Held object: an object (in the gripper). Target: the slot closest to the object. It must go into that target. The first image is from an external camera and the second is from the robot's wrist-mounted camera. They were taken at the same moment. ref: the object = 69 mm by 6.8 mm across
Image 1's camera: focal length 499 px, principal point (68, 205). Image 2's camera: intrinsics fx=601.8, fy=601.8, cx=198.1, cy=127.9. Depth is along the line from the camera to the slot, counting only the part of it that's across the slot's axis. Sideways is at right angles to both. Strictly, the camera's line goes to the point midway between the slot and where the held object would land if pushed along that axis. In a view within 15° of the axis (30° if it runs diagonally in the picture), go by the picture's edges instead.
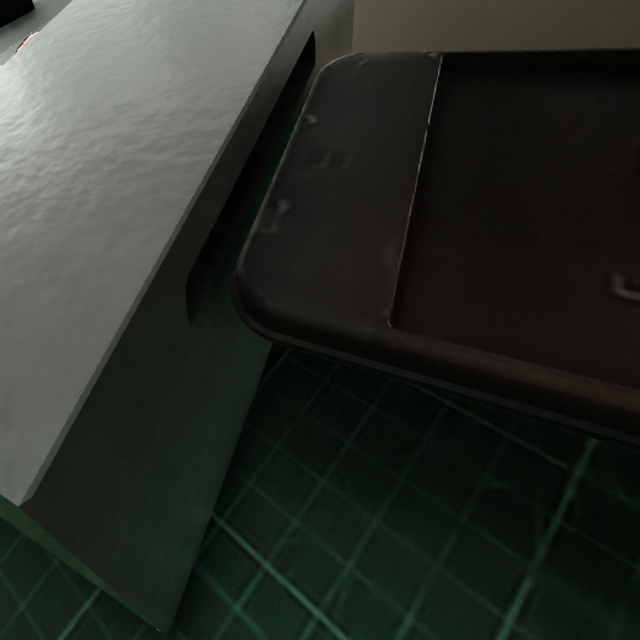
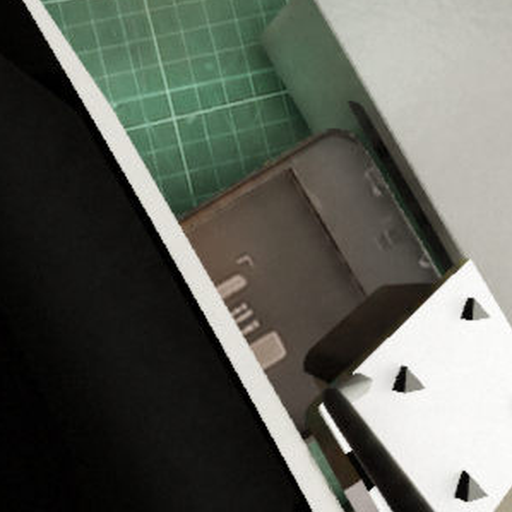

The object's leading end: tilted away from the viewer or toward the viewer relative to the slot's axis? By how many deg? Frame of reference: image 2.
0°
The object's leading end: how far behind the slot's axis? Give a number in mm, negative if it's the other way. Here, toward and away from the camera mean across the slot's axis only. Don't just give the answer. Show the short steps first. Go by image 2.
Image 2: leading end at (412, 224), slot at (420, 218)
Image 1: leading end at (277, 164), slot at (264, 149)
Let g be the gap along the axis, d the offset away from image 2's camera, and s the offset downward in image 2
s ≈ 0.4 mm
In image 2 it looks 2.8 mm out along the axis: 0.96 g + 0.29 d = 2.8
In image 1 it looks 2.4 mm across the axis (down is positive): 0.53 d - 0.85 s = 2.4
Solving: g = 1.4 mm, d = 5.2 mm
So: 5.2
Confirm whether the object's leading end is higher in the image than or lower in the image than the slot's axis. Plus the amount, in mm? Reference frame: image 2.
0.4 mm lower
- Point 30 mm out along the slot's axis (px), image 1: (481, 171)
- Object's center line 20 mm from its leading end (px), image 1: (407, 178)
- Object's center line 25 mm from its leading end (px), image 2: (334, 273)
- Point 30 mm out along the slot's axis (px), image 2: (323, 276)
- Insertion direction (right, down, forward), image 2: [0.86, -0.50, 0.07]
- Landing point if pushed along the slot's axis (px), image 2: (416, 222)
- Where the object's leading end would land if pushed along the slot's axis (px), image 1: (269, 163)
